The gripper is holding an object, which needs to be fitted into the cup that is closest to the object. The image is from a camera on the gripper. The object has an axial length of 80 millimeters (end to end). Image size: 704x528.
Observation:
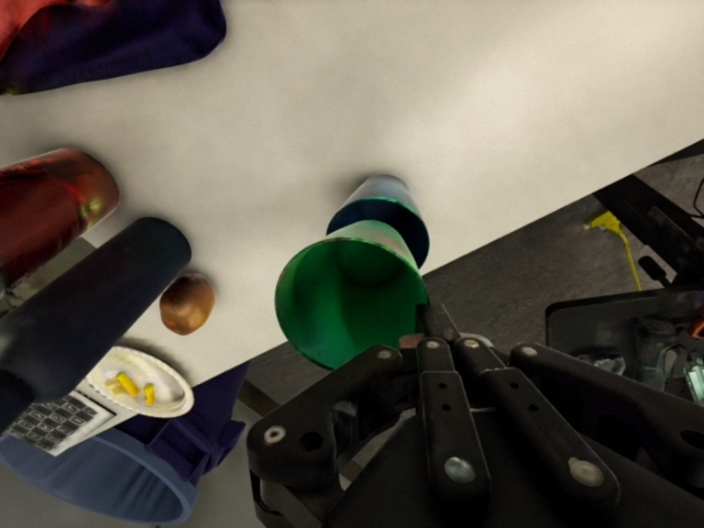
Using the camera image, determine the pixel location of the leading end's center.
[370, 255]

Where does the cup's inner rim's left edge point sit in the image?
[326, 237]

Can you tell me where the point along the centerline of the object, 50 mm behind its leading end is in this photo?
[360, 286]

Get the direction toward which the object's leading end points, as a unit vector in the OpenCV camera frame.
[0.16, -0.38, 0.91]

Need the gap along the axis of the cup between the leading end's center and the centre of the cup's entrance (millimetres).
20.9 mm

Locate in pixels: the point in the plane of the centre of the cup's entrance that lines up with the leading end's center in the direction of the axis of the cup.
[372, 240]

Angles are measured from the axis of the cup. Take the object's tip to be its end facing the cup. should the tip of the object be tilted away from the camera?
no

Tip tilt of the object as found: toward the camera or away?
As found, the tip is tilted 13° away from the camera.

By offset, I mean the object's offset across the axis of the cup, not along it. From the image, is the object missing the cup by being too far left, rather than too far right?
Yes

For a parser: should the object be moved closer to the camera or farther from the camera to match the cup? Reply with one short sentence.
It should be moved farther from the camera.

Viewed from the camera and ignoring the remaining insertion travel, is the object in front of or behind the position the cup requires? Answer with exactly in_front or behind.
in_front

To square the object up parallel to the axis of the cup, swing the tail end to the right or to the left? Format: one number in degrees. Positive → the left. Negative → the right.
-3

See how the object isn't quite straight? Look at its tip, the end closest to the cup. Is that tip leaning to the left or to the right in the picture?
Right
